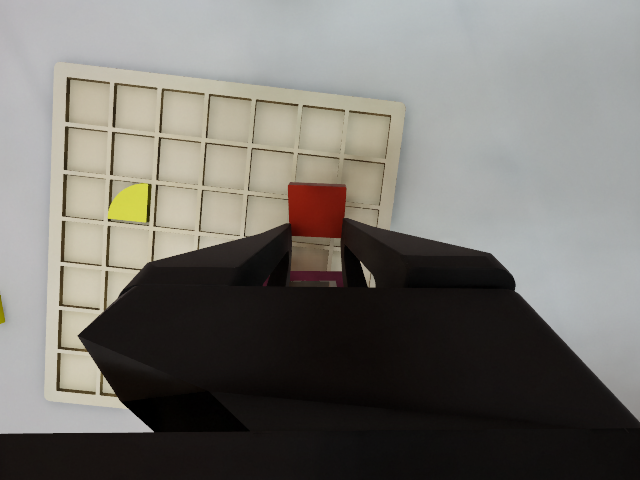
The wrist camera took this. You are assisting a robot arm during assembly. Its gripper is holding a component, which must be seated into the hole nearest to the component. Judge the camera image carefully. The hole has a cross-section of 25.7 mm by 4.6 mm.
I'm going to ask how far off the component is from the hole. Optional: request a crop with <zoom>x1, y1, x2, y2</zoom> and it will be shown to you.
<zoom>220, 150, 400, 330</zoom>
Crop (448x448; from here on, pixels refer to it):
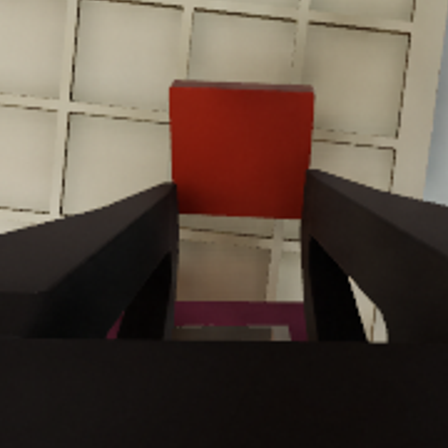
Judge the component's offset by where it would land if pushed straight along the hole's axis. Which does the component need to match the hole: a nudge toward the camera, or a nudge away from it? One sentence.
It needs a nudge toward the camera.
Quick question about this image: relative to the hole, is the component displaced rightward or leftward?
It's displaced rightward.
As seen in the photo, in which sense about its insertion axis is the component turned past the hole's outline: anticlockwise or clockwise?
clockwise
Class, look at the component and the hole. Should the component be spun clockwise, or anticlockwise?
anticlockwise
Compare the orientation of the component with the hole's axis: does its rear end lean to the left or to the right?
left
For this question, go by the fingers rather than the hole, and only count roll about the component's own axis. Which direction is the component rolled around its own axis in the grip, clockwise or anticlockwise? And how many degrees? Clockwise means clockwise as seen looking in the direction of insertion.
clockwise, 4°
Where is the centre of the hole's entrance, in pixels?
(207, 335)
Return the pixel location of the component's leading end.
(240, 212)
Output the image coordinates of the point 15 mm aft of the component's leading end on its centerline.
(241, 139)
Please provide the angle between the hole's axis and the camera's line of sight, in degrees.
49°
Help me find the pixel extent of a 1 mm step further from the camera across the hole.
3.5
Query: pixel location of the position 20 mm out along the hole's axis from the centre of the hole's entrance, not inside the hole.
(212, 248)
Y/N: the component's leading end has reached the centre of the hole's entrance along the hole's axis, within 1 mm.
no
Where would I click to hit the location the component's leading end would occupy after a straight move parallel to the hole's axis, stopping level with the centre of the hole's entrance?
(232, 300)
